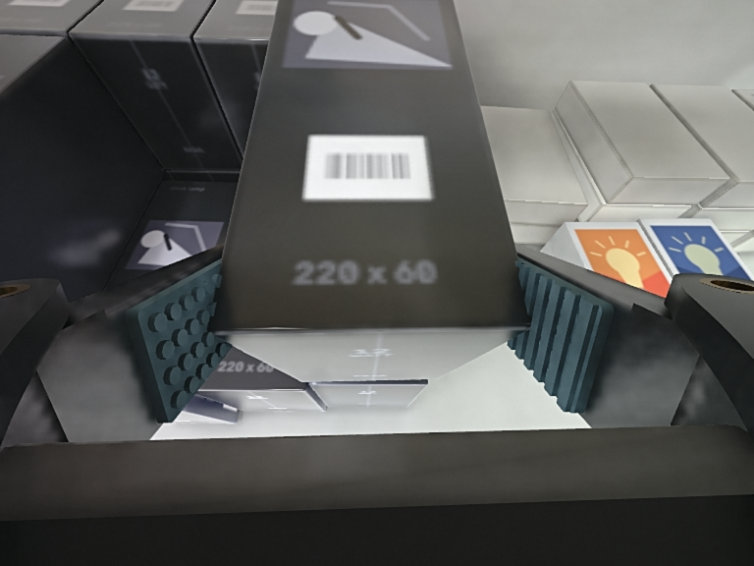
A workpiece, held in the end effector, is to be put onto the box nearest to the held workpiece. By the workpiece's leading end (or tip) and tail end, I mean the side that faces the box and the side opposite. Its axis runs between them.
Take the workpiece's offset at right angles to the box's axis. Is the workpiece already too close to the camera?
Yes

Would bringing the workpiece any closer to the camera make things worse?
Yes

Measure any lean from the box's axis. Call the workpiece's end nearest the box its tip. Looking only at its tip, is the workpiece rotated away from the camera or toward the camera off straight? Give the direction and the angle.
Away from the camera, 6°

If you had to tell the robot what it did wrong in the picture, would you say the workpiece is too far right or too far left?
I'd say it's too far left.

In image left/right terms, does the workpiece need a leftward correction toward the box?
No

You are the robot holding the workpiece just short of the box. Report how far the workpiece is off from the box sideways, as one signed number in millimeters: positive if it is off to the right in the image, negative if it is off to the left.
-1.2 mm
